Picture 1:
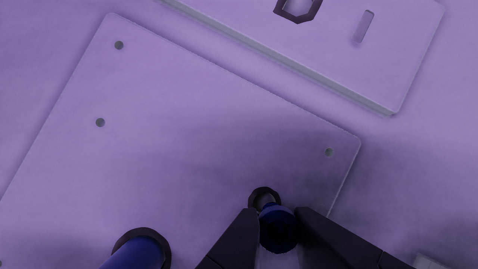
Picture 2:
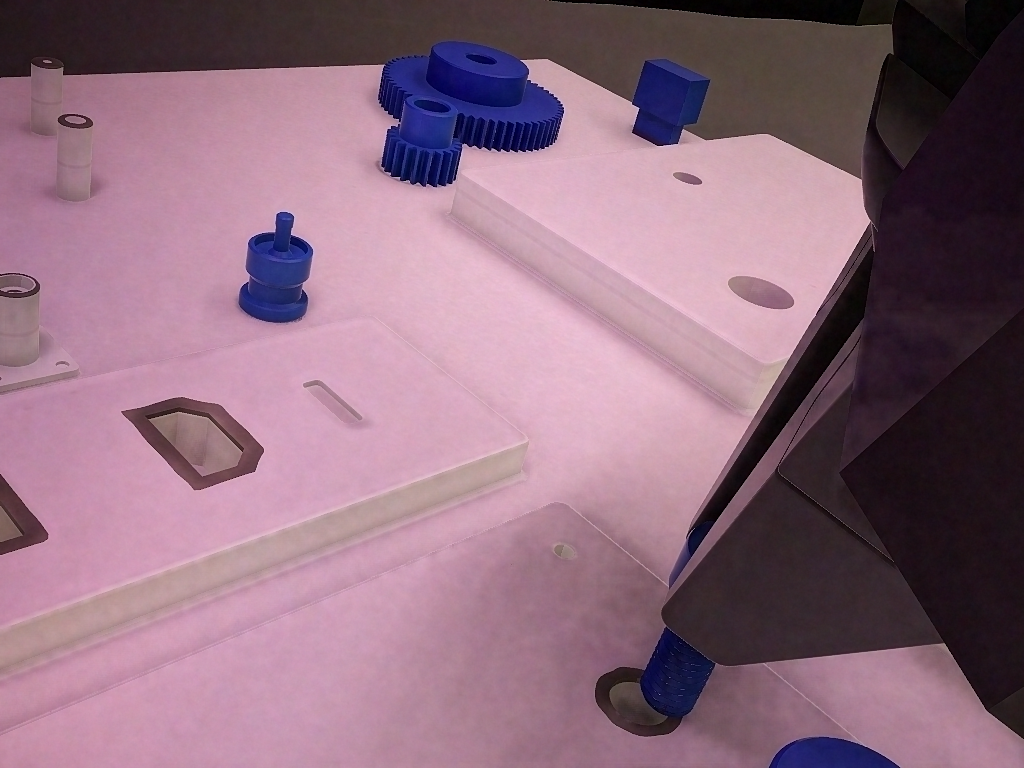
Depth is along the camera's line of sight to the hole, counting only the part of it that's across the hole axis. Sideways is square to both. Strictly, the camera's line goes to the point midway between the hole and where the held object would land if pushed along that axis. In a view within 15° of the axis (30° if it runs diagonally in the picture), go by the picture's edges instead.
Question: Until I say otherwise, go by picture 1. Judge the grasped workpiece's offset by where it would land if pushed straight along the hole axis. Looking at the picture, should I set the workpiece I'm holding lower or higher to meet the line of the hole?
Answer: higher
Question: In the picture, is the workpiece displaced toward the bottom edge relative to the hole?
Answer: Yes
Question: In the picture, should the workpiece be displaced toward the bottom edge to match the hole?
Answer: No
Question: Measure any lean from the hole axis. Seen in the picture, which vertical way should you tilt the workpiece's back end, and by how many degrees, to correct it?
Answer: Up, 2°
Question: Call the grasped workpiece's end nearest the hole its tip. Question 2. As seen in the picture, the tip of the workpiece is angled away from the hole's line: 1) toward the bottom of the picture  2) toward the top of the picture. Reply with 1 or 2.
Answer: 2
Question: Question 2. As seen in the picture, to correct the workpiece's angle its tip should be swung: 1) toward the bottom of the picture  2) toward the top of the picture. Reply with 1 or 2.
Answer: 1
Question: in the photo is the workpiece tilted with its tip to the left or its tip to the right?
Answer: right
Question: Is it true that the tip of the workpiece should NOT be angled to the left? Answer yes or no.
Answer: no
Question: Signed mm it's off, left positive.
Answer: -3 mm
